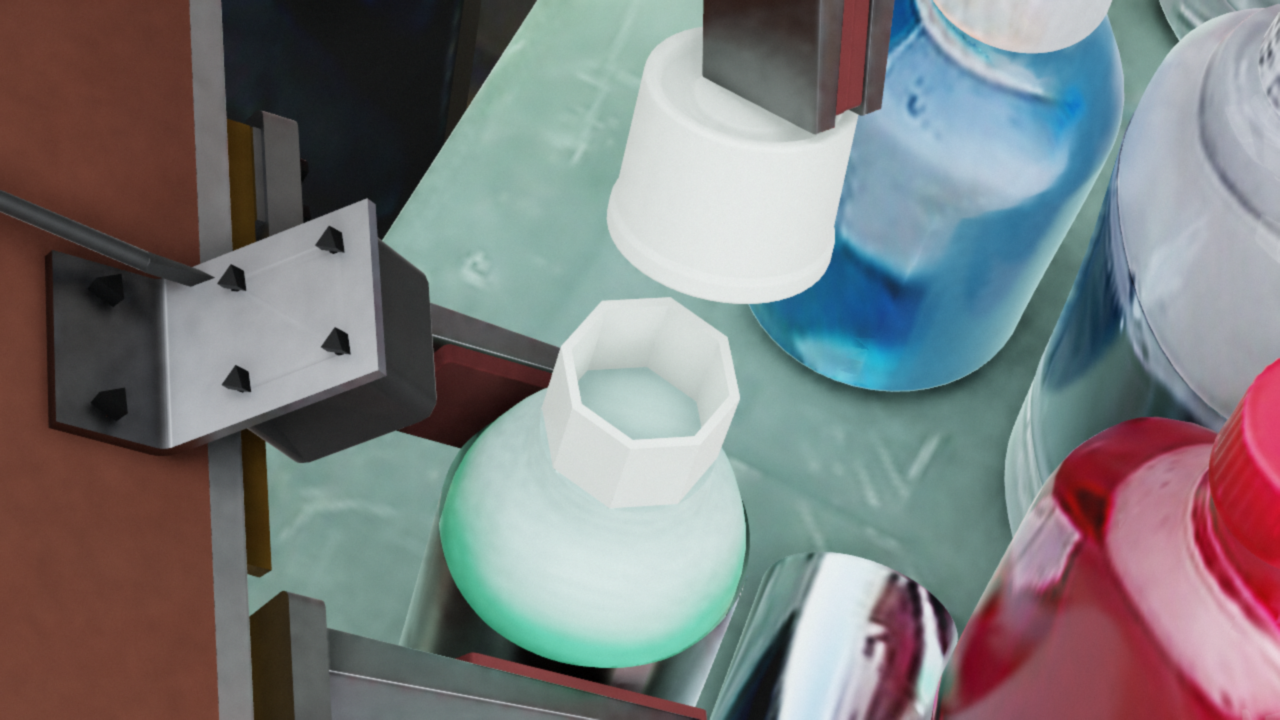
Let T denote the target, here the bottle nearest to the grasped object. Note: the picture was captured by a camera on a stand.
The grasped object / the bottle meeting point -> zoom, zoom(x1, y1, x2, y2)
zoom(510, 60, 1000, 550)
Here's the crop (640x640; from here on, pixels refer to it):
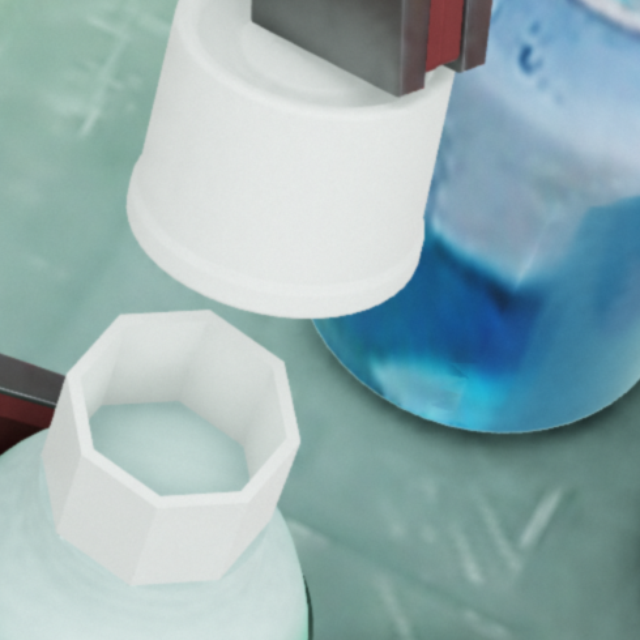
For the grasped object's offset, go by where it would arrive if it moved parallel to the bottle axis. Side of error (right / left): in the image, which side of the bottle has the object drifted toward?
Right
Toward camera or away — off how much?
9.3 mm away from the camera.
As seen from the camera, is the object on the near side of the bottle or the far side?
far
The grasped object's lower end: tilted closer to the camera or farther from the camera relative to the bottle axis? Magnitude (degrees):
closer, 20.5°
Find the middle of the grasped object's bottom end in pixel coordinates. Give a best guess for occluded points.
[271, 236]
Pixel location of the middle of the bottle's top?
[183, 407]
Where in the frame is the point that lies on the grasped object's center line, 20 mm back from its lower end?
[306, 80]
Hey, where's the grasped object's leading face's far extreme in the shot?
[303, 158]
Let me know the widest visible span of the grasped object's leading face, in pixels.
298 px
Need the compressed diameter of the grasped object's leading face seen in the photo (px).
170 px
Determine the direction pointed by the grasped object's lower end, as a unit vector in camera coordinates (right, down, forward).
[-0.17, 0.79, 0.60]
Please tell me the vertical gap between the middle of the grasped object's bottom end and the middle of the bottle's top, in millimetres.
22.5 mm
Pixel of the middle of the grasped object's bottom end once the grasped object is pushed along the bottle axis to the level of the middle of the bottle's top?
[231, 347]
